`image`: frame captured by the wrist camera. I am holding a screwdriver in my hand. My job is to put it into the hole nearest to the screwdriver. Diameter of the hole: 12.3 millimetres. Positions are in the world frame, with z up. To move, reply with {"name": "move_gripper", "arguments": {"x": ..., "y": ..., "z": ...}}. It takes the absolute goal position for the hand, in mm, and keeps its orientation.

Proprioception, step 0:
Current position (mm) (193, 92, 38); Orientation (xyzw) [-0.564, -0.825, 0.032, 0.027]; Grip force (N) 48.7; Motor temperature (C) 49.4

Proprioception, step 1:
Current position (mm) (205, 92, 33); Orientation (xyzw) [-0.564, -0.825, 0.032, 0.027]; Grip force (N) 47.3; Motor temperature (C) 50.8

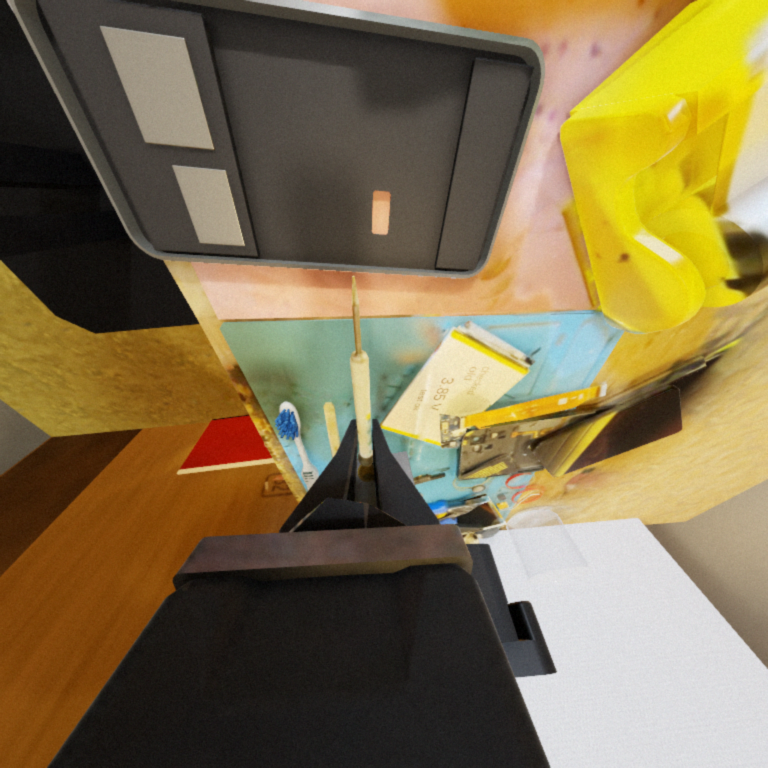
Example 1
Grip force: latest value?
47.3 N
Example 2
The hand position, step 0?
(193, 92, 38)
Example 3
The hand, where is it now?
(205, 92, 33)
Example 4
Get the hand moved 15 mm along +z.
{"name": "move_gripper", "arguments": {"x": 205, "y": 92, "z": 48}}
